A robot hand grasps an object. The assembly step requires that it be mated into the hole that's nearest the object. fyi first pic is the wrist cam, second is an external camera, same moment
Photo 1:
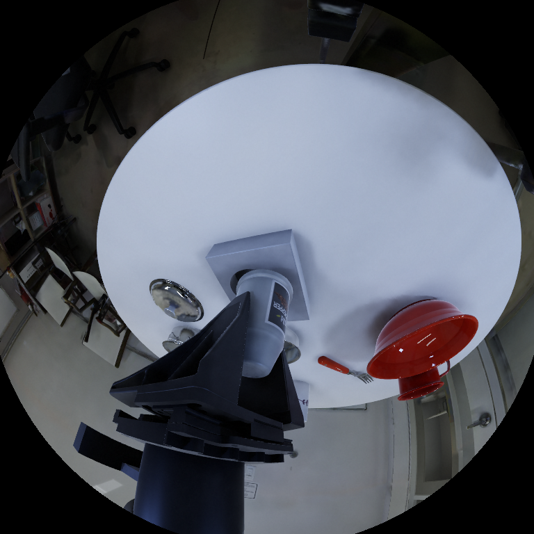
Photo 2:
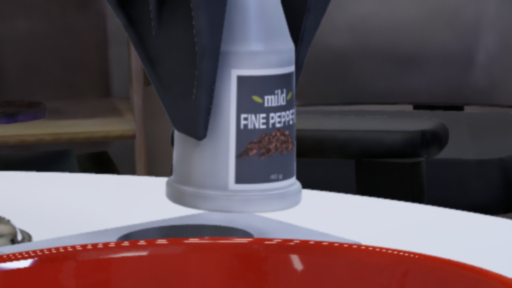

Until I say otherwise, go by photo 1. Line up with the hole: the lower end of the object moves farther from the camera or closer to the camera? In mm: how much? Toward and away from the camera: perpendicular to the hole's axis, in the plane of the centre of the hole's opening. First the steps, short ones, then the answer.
Photo 1: leading end at [264, 290], hole at [254, 288]
Photo 2: leading end at [233, 199], hole at [184, 239]
Let g be the gap along the axis, d the offset away from photo 1's camera, and s the offset to the right in photo 1
s ≈ 9.3 mm
In photo 1 it looks -0.5 mm out along the axis: 0.73 g + 0.68 d - 0.02 s = -0.5
In photo 2 it looks 16.7 mm across the axis (right is positive): -1.0 d + 0.05 s = 16.7
Solving: g = 14.7 mm, d = -16.2 mm
So: farther, 16.2 mm
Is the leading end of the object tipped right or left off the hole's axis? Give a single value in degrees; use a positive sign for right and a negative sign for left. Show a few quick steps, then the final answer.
Leading end at [264, 290]
50 mm back along its center line: [253, 340]
If it were straight, that would be at [252, 343]
The difference has a component of 0.4 px right
At about 1.51 px/mm, that's 0.4 / 1.51 = 0.3 mm
Its back end leans asin(0.3 / 50) = 0° that way
So: 0
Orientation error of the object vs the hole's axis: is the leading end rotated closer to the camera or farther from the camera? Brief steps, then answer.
If it were straight, the object would be seen about 47° from end-on
It's seen about 43° from end-on
Its back end leans 47 - 43 = 4° closer to the camera, so its leading end points farther from the camera
So: farther
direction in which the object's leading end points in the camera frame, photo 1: [0.14, -0.58, 0.80]
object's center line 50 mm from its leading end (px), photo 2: [238, 51]
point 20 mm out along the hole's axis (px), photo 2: [182, 181]
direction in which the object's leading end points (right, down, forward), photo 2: [-0.03, 0.99, 0.17]
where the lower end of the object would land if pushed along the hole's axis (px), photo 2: [234, 242]
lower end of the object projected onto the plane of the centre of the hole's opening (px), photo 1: [267, 278]
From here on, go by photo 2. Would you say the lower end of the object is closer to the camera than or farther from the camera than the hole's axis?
closer
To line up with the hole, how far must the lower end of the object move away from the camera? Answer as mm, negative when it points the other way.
8.2
